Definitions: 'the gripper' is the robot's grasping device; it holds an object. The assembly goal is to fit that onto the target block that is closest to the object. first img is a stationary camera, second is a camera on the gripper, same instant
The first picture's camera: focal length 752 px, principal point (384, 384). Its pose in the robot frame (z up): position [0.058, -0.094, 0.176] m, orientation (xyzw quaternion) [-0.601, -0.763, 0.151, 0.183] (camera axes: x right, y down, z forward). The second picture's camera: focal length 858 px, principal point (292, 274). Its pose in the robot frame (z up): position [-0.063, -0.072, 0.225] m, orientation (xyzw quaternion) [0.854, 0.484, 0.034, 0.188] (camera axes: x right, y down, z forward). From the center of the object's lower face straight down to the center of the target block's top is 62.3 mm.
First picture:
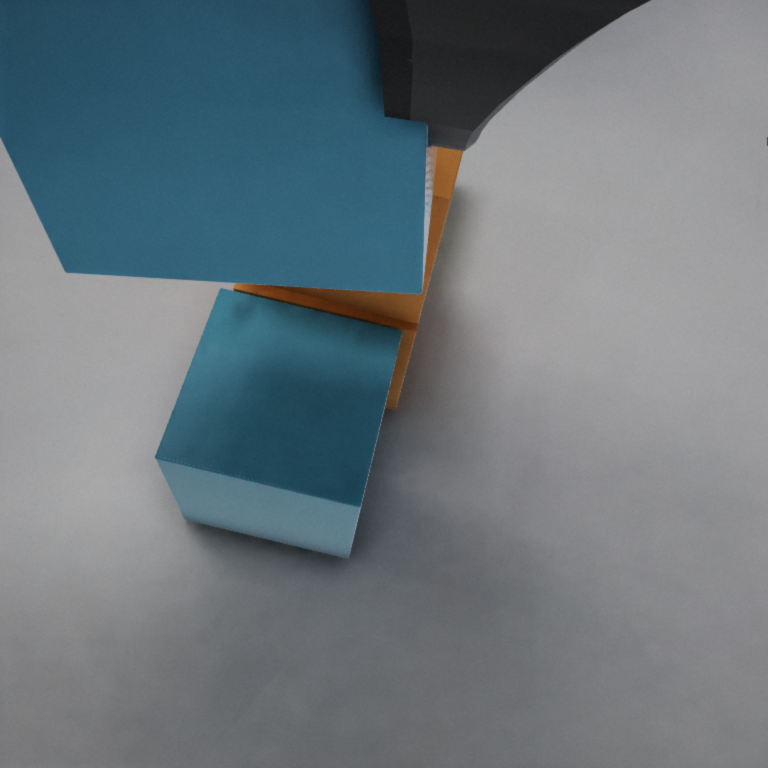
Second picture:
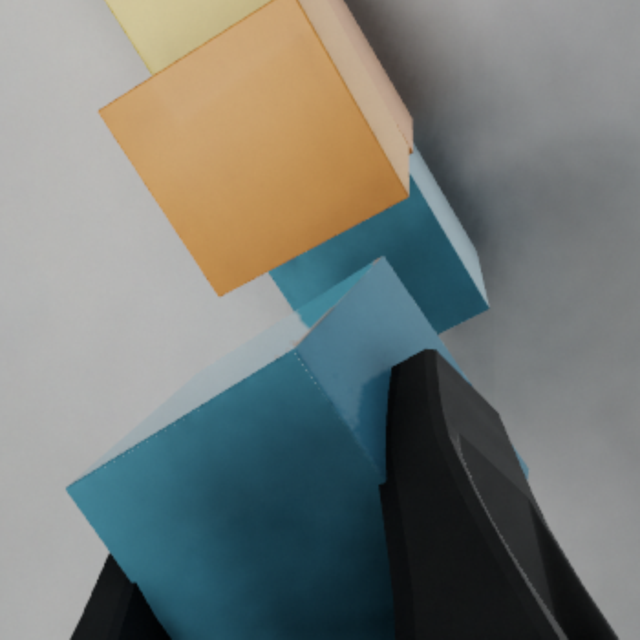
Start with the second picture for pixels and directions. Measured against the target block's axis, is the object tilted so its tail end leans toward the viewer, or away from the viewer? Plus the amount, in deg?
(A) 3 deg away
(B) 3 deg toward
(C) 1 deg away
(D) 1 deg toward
B

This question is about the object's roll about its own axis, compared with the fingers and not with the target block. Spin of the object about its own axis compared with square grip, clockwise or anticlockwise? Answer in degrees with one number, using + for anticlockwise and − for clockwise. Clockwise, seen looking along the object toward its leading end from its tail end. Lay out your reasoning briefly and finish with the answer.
Across its leading end, its midline runs from (284, 317) to (423, 518)
Square in the fingers, that would run from (294, 312) to (413, 522)
So it's rolled about 6° anticlockwise
Answer: 6

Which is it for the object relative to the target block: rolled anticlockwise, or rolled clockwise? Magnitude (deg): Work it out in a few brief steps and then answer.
Across its leading end, its midline runs from (284, 317) to (423, 518)
Matched to the target block, that would run from (294, 311) to (413, 522)
So it's rolled about 6° anticlockwise
Answer: Anticlockwise, 6 deg
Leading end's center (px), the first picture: (275, 173)
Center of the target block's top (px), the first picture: (285, 390)
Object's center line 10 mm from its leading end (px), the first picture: (263, 100)
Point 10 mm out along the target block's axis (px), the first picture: (285, 366)
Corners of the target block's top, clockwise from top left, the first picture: (219, 285), (404, 329), (361, 508), (152, 458)
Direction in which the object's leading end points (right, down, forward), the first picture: [0.02, 0.62, 0.79]
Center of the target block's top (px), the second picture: (370, 278)
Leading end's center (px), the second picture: (354, 418)
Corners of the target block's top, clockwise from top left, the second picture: (250, 247), (403, 160), (491, 309), (340, 384)
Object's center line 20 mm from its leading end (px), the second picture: (315, 479)
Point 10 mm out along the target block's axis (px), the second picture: (368, 294)
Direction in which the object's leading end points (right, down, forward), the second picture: [0.34, -0.28, 0.90]
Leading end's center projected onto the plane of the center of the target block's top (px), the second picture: (370, 280)
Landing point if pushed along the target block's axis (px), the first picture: (284, 391)

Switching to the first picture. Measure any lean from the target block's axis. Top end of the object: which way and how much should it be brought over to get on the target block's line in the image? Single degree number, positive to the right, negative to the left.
6°

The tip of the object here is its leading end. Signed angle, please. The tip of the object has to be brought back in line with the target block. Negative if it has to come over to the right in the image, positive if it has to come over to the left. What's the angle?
6°
